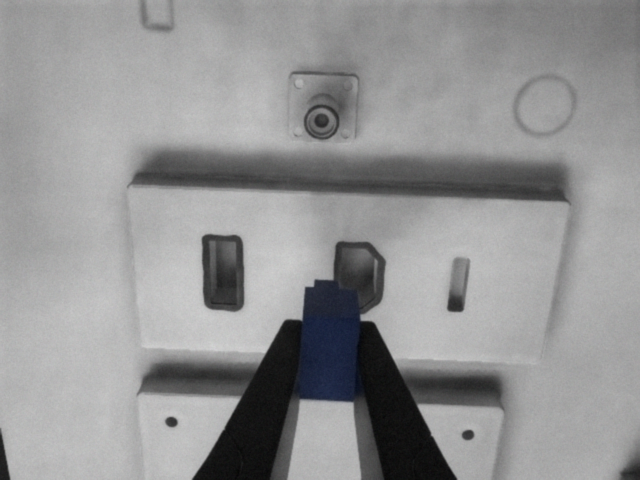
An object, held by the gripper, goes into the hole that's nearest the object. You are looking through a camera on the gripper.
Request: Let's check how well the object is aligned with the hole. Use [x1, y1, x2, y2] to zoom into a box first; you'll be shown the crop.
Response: [250, 180, 460, 390]
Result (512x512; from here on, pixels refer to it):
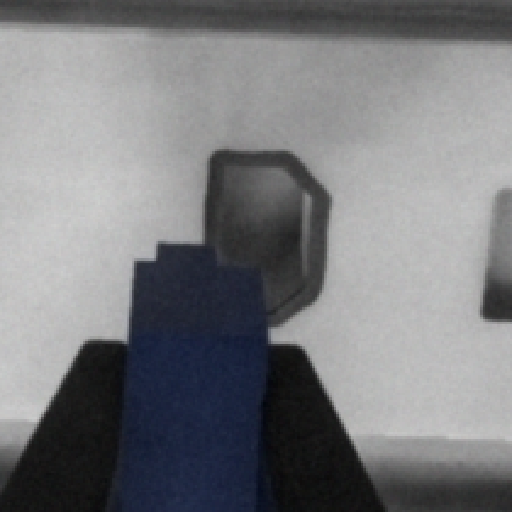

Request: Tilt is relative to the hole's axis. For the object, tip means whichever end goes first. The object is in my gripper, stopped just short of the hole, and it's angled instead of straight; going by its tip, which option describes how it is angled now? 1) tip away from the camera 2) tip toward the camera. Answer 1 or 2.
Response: 1

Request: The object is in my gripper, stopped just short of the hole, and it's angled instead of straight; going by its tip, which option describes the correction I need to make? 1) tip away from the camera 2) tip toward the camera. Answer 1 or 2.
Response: 2

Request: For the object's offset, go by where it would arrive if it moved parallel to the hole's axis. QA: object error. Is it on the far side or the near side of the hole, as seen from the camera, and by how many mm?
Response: Far side, 1.9 mm

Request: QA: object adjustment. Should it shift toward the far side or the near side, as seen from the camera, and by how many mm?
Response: Near side, 1.9 mm

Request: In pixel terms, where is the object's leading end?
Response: [191, 315]

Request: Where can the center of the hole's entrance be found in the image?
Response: [264, 242]

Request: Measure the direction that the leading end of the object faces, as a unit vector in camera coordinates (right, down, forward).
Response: [0.01, -0.32, 0.95]

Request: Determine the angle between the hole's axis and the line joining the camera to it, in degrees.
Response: 26

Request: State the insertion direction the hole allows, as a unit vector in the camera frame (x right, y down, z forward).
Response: [0.02, -0.39, 0.92]

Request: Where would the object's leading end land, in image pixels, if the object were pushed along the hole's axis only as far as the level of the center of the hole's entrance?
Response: [193, 259]
